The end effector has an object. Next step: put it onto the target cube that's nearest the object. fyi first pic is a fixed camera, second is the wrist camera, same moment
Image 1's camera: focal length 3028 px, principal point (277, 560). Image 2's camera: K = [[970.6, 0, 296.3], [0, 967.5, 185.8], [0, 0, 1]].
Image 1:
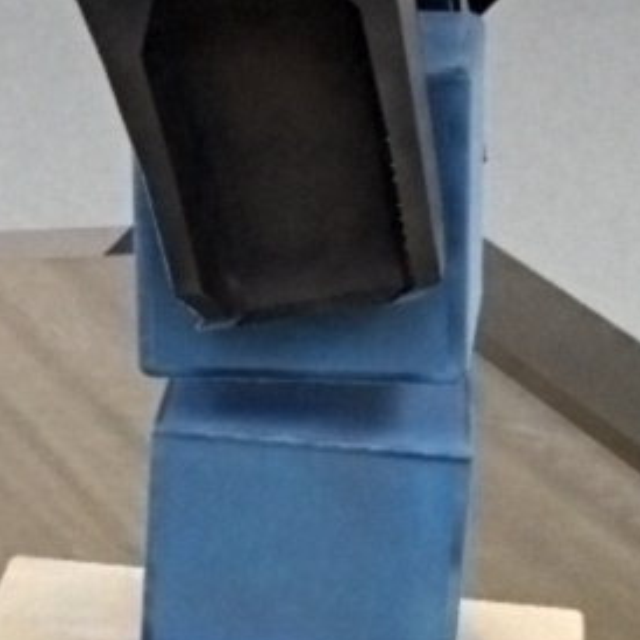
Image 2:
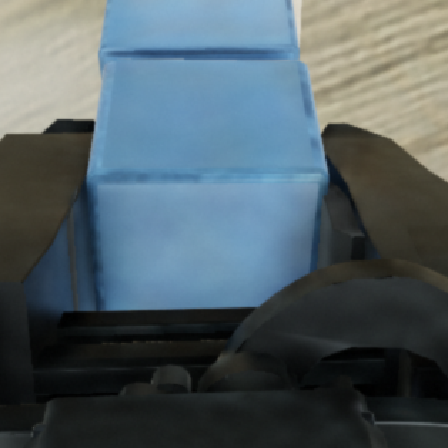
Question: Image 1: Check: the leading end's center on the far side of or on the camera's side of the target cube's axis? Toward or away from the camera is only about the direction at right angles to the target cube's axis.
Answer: far side
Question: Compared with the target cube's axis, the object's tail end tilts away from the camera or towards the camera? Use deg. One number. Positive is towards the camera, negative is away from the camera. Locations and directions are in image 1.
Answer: -1
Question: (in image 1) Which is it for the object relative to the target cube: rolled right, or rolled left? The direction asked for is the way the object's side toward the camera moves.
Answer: left
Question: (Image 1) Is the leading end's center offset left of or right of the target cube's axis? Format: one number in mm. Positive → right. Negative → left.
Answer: -0.8
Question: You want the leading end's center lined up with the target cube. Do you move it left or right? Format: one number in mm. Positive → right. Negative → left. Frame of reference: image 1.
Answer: 0.8
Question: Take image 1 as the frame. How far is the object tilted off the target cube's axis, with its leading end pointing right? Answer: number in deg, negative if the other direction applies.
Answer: 4
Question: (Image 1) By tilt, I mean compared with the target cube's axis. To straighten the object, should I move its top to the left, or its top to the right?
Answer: Top to the right
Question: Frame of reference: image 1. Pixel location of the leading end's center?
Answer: (315, 339)
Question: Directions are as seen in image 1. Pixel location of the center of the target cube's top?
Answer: (320, 390)
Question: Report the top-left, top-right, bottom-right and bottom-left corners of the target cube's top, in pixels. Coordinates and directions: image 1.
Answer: (180, 331), (478, 356), (474, 455), (146, 427)
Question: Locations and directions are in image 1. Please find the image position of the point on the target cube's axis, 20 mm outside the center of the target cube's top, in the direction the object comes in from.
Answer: (334, 187)
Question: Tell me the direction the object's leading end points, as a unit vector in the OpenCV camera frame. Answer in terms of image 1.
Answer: [0.01, 0.93, 0.36]
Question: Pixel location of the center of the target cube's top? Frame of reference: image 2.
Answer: (202, 131)
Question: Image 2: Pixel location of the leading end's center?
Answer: (206, 145)
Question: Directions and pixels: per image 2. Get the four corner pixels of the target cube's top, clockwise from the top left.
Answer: (94, 50), (301, 46), (295, 201), (114, 205)
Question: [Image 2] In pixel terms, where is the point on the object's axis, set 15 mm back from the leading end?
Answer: (206, 205)
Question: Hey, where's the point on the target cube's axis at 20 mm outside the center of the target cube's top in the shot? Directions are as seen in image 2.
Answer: (202, 217)
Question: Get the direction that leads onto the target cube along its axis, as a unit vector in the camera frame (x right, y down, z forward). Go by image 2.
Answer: [-0.07, -0.65, 0.76]
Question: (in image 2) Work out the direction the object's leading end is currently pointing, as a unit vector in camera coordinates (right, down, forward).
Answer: [-0.08, -0.59, 0.80]
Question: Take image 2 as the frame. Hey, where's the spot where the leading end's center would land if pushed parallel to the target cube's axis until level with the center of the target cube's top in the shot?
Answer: (206, 126)
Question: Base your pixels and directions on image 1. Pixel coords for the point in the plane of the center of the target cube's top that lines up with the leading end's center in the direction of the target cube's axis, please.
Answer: (311, 387)
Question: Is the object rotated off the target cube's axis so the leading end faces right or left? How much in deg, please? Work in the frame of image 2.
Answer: 0°
